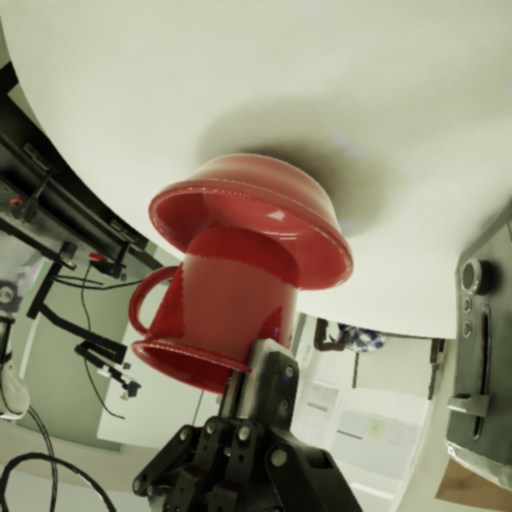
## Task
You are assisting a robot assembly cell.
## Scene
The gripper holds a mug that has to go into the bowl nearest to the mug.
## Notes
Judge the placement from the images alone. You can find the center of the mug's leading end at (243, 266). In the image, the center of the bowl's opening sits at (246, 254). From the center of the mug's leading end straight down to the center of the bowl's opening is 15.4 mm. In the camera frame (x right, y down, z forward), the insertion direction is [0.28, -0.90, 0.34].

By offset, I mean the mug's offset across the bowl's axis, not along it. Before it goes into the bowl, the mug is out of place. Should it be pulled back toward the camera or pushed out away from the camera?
Pushed out

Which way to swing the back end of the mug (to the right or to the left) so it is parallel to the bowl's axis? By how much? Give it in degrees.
Left, 0.4°

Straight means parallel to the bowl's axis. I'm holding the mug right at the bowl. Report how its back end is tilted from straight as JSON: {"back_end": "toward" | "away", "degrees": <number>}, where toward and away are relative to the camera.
{"back_end": "toward", "degrees": 19.1}

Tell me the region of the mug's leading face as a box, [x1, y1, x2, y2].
[191, 224, 299, 297]

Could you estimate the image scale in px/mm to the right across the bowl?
1.3

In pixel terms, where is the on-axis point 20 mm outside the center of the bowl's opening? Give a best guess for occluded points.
(238, 277)

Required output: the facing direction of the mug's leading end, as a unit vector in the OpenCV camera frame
[0.21, -0.75, 0.63]

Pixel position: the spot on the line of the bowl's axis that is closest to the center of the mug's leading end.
(240, 272)
